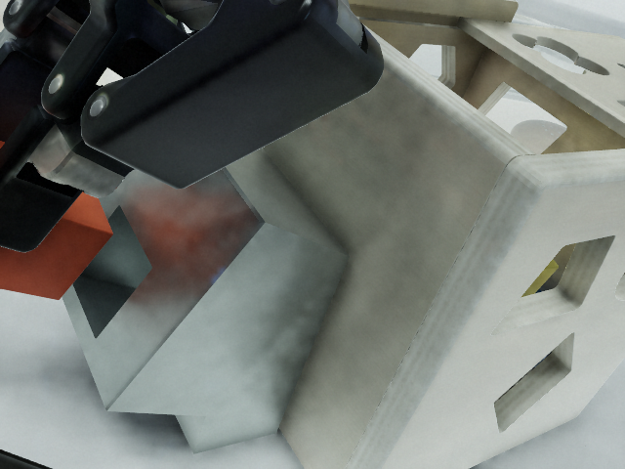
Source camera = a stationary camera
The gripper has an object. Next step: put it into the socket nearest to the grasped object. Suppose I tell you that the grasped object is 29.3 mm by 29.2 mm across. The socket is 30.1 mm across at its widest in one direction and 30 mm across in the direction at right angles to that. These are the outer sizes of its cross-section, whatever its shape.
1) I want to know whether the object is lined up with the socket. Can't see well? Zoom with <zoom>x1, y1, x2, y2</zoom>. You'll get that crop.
<zoom>0, 109, 360, 469</zoom>
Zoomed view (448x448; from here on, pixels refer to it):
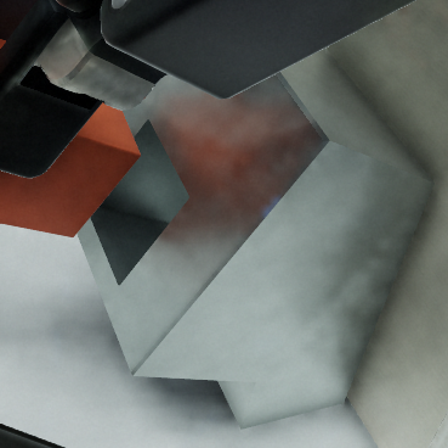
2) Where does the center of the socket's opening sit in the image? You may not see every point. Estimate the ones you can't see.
[133, 200]
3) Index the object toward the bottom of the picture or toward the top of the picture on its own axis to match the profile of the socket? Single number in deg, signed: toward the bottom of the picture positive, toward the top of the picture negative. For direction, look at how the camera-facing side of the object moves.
-3
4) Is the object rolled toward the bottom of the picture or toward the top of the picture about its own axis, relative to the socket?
down
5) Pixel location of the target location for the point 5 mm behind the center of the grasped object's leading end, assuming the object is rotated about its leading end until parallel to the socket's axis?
[74, 152]
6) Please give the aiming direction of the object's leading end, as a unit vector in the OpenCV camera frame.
[0.59, 0.25, 0.77]
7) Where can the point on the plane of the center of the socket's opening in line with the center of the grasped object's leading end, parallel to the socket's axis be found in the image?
[119, 165]
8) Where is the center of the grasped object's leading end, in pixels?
[92, 157]
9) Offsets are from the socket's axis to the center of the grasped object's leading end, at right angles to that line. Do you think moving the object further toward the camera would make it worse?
No
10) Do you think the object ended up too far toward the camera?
No
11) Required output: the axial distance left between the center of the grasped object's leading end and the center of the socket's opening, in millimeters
8.1 mm
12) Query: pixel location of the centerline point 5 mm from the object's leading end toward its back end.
[74, 152]
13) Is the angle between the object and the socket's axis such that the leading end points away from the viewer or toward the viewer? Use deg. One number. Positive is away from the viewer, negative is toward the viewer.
0
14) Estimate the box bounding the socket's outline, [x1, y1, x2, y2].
[84, 118, 190, 286]
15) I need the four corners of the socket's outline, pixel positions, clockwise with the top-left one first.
[148, 118], [190, 197], [118, 286], [84, 203]
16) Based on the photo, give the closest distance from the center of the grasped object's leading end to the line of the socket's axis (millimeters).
12.8 mm
